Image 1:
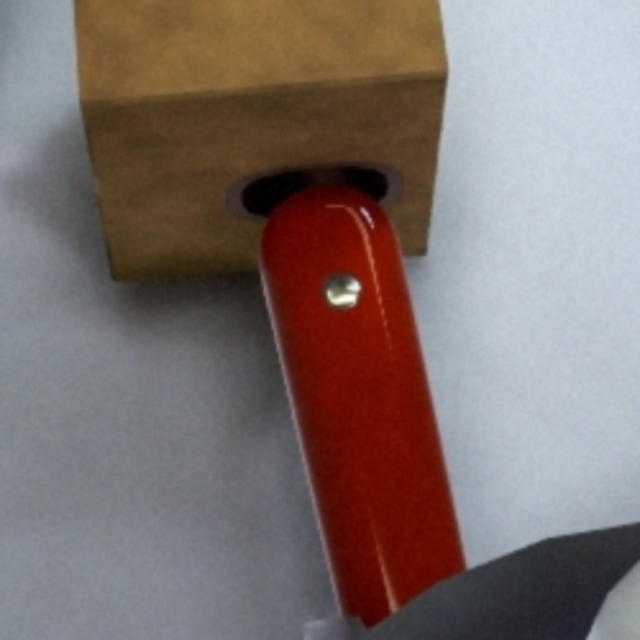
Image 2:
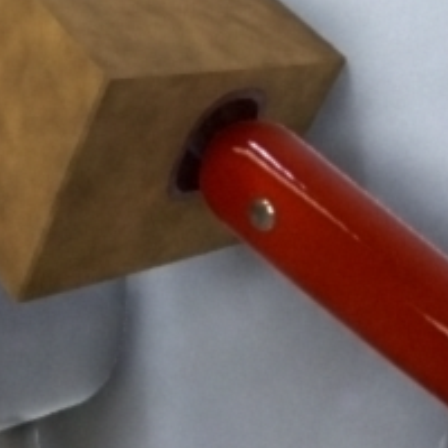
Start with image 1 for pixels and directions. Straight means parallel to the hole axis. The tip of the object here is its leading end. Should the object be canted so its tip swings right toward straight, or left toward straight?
Right
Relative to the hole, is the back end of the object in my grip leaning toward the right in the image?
Yes
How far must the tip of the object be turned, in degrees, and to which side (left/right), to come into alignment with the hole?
6 degrees, right
